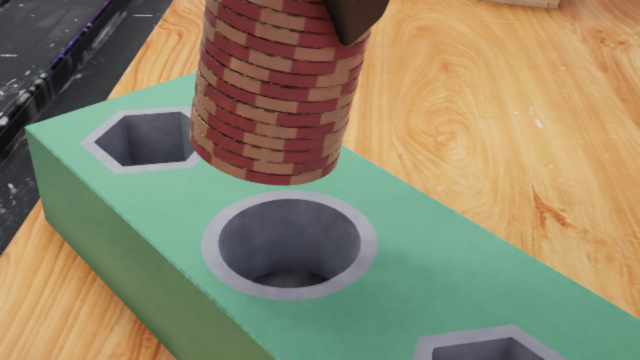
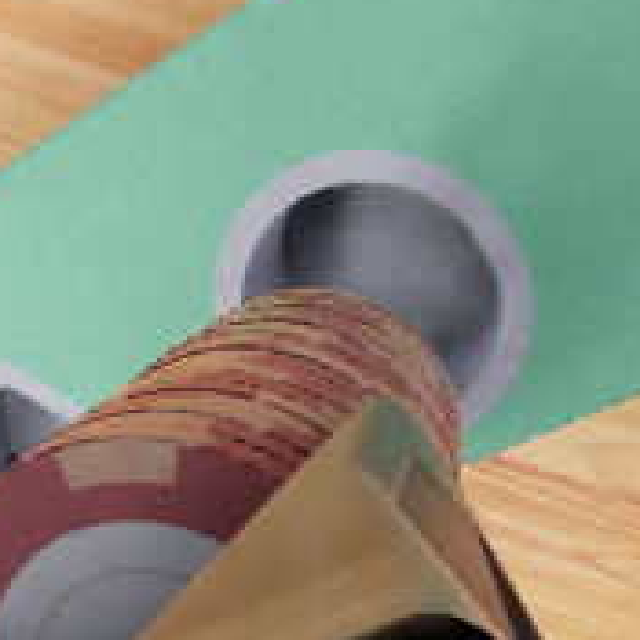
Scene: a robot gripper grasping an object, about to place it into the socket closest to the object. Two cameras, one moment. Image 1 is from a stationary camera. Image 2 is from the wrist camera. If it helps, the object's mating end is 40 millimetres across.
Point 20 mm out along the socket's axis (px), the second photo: [346, 360]
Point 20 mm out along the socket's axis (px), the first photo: [290, 181]
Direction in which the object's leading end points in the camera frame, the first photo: [-0.20, 0.83, 0.53]
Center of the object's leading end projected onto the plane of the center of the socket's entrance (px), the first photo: [266, 236]
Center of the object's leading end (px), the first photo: [265, 143]
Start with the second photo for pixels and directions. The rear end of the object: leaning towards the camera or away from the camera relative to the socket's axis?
Towards
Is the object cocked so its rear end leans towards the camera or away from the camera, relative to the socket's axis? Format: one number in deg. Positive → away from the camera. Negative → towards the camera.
-10
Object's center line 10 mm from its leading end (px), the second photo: [298, 457]
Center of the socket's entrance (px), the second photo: [367, 311]
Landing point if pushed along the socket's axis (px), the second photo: [350, 347]
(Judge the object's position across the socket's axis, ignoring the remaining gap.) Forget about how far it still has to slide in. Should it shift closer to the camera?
Yes
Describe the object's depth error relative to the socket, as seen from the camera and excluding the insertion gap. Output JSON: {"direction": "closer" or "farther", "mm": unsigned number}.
{"direction": "farther", "mm": 6.8}
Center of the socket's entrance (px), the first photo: [289, 239]
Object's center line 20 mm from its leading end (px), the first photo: [277, 74]
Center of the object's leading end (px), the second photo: [313, 434]
